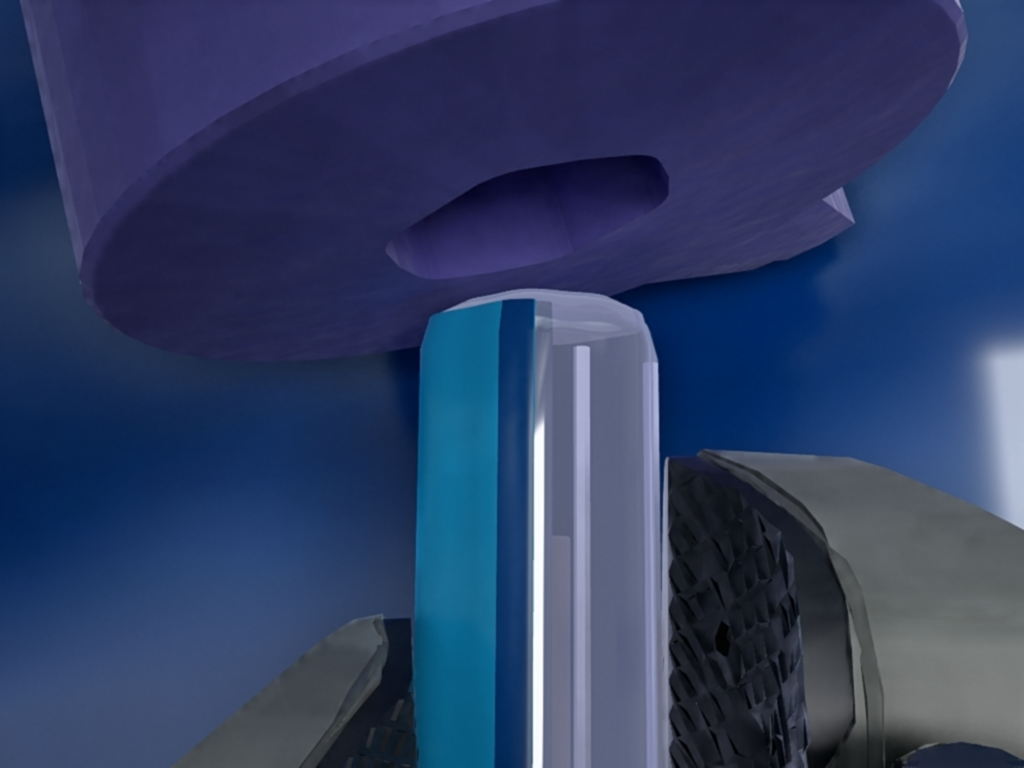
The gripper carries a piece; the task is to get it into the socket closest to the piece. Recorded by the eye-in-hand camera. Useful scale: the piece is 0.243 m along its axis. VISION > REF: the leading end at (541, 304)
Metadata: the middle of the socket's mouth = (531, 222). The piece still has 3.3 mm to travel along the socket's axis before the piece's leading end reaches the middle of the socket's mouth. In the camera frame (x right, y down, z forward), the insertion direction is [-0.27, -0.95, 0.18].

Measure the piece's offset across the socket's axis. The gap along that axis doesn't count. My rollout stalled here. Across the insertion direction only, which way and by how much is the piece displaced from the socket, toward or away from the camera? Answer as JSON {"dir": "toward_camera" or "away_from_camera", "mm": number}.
{"dir": "away_from_camera", "mm": 14.9}
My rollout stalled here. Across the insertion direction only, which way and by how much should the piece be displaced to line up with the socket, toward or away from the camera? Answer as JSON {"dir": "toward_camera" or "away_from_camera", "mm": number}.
{"dir": "toward_camera", "mm": 14.9}
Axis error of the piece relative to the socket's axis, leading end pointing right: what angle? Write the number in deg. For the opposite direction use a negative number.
16
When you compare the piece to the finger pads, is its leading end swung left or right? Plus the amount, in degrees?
3° right
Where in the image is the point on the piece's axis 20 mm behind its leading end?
(540, 514)
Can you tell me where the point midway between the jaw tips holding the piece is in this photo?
(537, 658)
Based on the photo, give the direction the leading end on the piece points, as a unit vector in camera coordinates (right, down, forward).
[0.01, -0.99, 0.16]
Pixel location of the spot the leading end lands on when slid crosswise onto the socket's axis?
(542, 259)
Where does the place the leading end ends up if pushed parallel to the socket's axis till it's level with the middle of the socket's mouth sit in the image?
(532, 272)
